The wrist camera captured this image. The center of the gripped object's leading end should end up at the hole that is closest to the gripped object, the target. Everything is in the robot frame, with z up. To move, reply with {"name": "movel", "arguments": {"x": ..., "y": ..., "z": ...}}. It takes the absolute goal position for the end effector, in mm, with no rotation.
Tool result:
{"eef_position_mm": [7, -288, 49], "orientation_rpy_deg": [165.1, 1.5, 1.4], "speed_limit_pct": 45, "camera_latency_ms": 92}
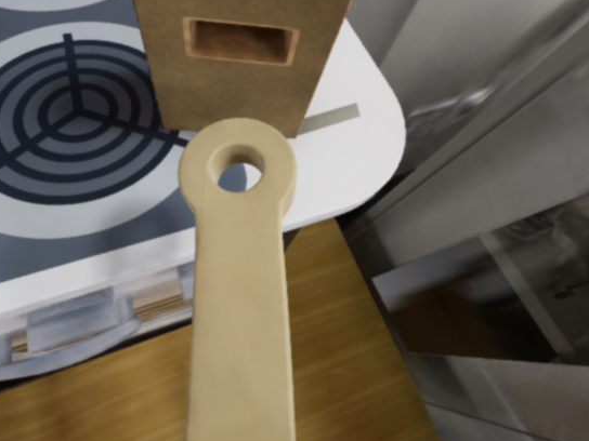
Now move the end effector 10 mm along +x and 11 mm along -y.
{"name": "movel", "arguments": {"x": 17, "y": -299, "z": 49}}

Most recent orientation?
[165.1, 1.5, 1.4]
